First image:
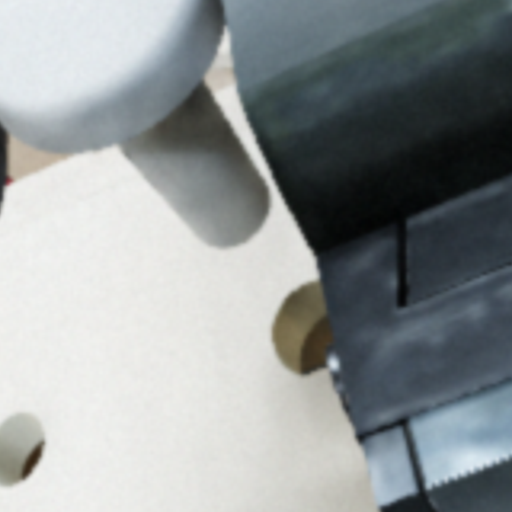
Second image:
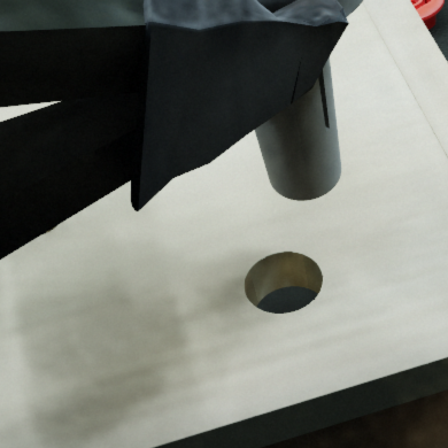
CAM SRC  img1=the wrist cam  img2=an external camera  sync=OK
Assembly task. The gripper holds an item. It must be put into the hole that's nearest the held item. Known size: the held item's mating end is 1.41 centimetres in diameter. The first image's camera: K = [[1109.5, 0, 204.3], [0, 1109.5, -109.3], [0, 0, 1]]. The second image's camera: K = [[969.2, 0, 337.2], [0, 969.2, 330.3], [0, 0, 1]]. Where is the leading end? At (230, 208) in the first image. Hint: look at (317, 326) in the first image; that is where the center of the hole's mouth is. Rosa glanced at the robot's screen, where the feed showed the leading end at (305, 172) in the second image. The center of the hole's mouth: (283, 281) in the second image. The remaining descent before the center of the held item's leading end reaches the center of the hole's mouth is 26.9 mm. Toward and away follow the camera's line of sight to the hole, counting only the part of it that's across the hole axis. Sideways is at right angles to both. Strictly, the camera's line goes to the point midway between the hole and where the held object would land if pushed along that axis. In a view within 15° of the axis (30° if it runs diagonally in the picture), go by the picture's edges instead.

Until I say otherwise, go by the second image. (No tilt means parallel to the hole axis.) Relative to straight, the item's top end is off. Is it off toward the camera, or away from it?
toward
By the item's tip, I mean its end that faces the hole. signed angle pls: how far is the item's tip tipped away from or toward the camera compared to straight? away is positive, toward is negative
+5°
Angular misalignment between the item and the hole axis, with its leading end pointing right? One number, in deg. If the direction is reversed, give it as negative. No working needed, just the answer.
2
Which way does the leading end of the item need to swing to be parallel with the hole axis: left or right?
left
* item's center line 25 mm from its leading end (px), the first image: (169, 124)
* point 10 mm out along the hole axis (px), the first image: (292, 300)
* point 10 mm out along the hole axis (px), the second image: (276, 250)
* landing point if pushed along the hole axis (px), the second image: (320, 265)
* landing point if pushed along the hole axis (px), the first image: (299, 284)
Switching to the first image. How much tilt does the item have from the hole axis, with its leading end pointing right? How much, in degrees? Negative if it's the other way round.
-3
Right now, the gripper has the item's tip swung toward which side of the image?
Left
